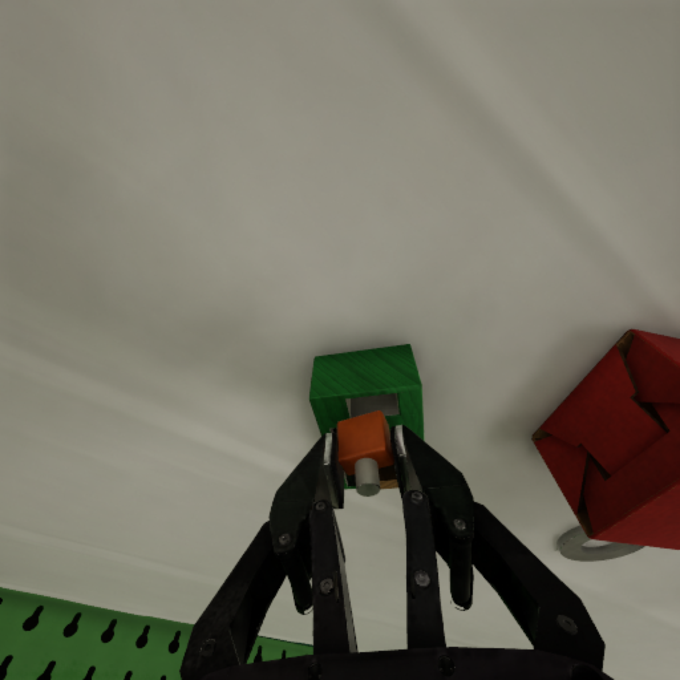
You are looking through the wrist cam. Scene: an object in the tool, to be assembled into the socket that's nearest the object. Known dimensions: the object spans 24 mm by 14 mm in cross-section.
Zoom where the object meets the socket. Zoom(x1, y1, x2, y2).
zoom(290, 380, 450, 540)
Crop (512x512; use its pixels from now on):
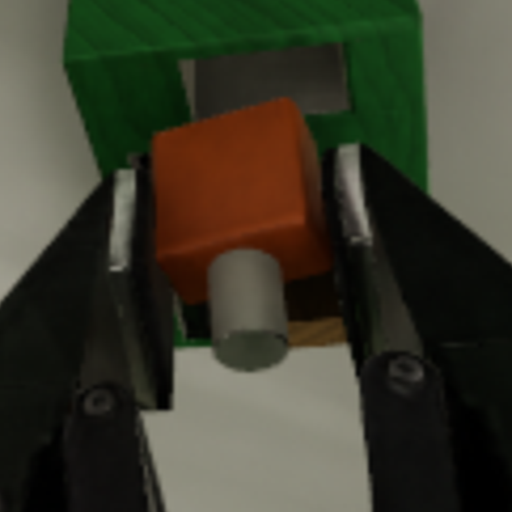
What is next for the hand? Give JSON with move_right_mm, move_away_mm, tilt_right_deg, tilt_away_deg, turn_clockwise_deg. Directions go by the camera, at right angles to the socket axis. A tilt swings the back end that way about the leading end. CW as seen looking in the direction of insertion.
{"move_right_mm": 5.9, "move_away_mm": -3.7, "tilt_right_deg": -1, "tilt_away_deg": 1, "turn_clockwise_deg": 12}
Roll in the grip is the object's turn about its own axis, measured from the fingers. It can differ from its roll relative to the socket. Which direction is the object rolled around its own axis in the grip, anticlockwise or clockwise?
Anticlockwise
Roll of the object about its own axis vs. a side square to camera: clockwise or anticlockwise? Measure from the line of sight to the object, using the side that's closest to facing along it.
Anticlockwise
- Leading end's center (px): (232, 134)
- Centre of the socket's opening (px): (266, 89)
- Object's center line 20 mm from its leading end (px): (241, 244)
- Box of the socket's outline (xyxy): [176, 43, 352, 131]
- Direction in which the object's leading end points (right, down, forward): [-0.01, -0.56, 0.83]
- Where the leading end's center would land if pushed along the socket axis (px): (230, 107)
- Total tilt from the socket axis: 2°
